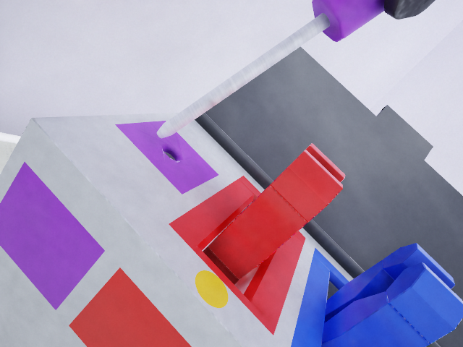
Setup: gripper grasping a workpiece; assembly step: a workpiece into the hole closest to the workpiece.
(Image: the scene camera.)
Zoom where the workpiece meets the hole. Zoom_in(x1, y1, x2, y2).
zoom_in(90, 50, 240, 200)
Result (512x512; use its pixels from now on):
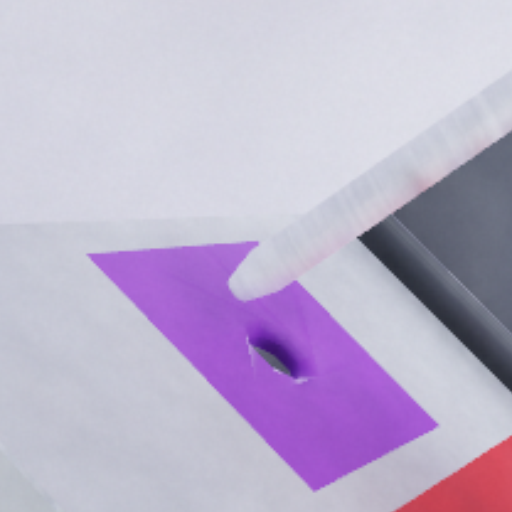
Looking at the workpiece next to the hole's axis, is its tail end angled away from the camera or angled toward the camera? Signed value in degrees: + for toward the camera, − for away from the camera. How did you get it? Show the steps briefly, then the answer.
If it were straight, the workpiece would be seen about 66° from end-on
It's seen about 79° from end-on
Its tail end leans 79 - 66 = 13° away from the camera, so its bottom points toward the camera
Answer: -13
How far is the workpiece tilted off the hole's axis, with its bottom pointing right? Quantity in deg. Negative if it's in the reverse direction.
-17
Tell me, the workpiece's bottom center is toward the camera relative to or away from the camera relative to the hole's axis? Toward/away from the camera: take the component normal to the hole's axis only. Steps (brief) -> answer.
Bottom at [234, 292], hole at [281, 349]
Gap along the axis ≈ 5.5 mm
Pushed straight in, it lands at [205, 330]
Its miss has a component of 30.9 px toward the camera
Scale that way ≈ 3.99 px/mm
Offset = 30.9 / 3.99 = 7.7 mm
Answer: Toward
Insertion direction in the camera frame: [-0.63, 0.68, 0.36]
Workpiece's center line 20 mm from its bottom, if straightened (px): [347, 144]
